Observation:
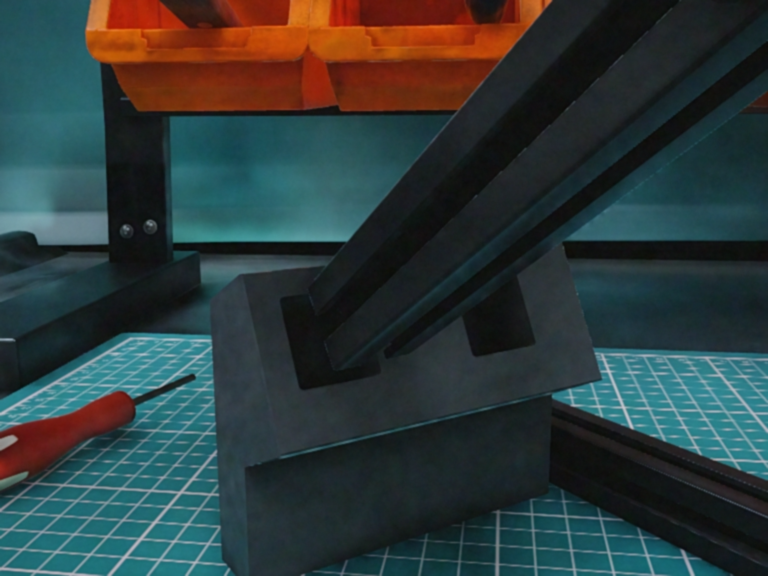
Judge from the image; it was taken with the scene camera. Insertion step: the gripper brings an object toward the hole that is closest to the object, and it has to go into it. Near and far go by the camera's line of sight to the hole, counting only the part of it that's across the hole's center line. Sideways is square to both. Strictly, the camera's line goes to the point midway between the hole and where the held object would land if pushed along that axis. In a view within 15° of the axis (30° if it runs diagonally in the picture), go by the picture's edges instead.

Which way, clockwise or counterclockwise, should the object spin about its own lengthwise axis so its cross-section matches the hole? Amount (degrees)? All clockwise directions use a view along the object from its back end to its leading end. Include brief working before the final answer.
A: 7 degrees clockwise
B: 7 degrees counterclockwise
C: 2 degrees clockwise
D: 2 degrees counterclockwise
Across its leading end, its midline runs from x=346, y=279 to x=374, y=362
Matched to the hole, that would run from x=347, y=278 to x=373, y=362
So it's rolled about 2° counterclockwise
Answer: C
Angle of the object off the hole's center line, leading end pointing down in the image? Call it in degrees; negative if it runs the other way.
+7
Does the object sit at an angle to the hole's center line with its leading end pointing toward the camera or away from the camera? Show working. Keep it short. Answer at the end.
If it were straight, the object would be seen about 32° from end-on
It's seen about 31° from end-on
Its back end leans 32 - 31 = 1° toward the camera, so its leading end points away from the camera
Answer: away
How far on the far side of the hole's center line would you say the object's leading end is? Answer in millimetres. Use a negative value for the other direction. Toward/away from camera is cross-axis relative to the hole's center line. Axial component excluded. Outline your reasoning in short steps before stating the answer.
Leading end at x=360, y=320, hole at x=331, y=336
Gap along the axis ≈ 15.1 mm
Pushed straight in, it lands at x=330, y=336
Its miss has a component of 0.1 px toward the camera
Scale that way ≈ 3.68 px/mm
Offset = 0.1 / 3.68 = 0.0 mm
Answer: 0.0
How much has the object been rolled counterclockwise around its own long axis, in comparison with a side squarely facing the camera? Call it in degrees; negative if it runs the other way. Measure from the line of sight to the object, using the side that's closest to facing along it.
-28
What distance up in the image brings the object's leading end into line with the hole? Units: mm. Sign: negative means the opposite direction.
-0.2
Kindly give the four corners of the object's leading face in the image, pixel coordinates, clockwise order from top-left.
x=306, y=286, x=384, y=272, x=412, y=353, x=333, y=371
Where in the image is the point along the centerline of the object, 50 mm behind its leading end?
x=469, y=219
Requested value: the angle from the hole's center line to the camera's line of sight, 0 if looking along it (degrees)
29 degrees
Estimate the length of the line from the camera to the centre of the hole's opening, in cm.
19.7 cm
